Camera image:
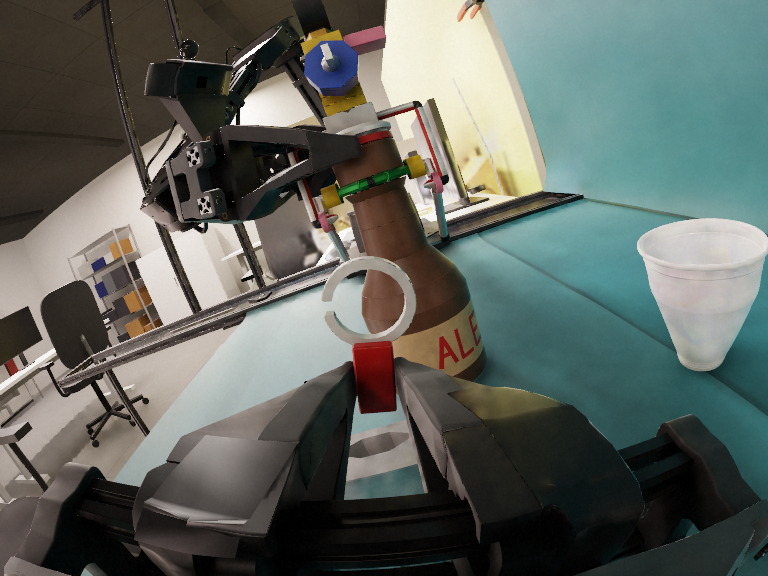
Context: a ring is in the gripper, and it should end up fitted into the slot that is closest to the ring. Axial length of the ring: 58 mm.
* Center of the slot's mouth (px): (375,444)
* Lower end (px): (378,405)
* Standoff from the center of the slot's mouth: 18.6 mm
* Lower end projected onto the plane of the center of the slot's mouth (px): (393,440)
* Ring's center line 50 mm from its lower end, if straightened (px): (328,287)

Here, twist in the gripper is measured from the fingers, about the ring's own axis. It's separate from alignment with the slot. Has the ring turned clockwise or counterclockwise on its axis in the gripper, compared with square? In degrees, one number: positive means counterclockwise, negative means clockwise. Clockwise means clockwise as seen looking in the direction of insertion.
-0.5

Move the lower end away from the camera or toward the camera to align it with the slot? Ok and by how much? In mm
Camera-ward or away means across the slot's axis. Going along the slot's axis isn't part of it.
Away, 2.2 mm

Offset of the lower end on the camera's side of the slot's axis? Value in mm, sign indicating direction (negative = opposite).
2.2

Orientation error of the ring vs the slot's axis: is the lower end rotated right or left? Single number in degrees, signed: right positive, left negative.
-14.3

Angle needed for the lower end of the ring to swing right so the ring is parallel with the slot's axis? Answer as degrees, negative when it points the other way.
14.3

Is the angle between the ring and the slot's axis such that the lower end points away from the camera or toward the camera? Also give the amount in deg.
Away, 5.6 degrees

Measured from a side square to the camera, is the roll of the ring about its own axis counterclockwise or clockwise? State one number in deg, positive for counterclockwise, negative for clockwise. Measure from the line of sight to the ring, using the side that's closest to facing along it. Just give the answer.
-1.4
